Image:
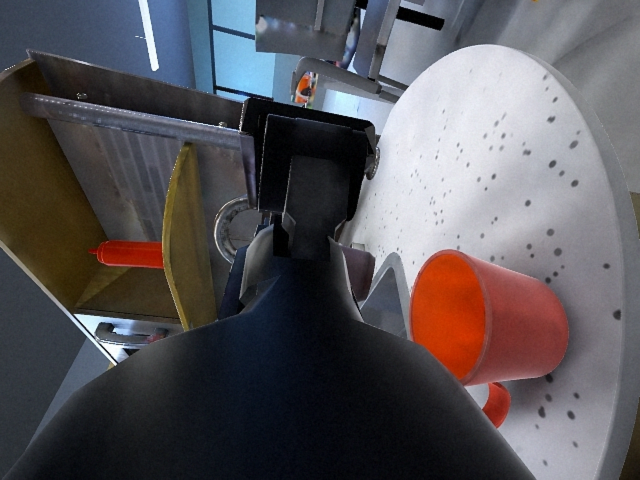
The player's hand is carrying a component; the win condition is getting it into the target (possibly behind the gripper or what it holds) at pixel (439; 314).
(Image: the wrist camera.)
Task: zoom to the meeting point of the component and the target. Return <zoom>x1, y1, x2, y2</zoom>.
<zoom>300, 120, 610, 430</zoom>
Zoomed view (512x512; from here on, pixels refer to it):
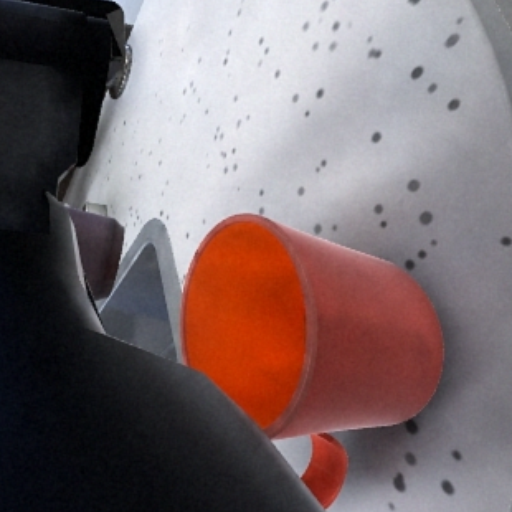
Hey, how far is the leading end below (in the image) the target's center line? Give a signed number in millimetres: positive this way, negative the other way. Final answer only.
-13
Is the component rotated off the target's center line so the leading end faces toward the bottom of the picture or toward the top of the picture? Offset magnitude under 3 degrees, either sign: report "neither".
down
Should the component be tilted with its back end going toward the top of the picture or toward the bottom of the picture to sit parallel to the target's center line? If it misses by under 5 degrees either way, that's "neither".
down
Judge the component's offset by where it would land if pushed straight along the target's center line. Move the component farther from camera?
No
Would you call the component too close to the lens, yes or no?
No
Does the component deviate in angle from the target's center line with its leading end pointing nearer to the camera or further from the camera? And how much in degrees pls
14 degrees nearer
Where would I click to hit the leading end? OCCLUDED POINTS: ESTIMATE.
[116, 262]
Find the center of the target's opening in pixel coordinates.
[231, 320]
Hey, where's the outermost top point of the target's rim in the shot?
[237, 221]
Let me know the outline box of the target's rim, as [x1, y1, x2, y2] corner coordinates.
[182, 221, 304, 432]
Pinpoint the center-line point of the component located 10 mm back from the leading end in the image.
[85, 254]
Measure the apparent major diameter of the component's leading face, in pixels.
77
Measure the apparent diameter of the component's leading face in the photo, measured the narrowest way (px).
7
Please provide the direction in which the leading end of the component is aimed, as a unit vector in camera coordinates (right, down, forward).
[0.97, 0.23, -0.11]
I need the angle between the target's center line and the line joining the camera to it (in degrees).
57
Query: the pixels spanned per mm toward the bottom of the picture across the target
3.8
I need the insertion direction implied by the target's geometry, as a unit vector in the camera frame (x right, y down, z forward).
[0.98, 0.15, 0.15]
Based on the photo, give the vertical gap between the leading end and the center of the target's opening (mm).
23
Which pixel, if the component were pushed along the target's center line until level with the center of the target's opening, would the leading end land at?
[181, 271]
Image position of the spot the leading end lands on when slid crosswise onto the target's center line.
[150, 311]
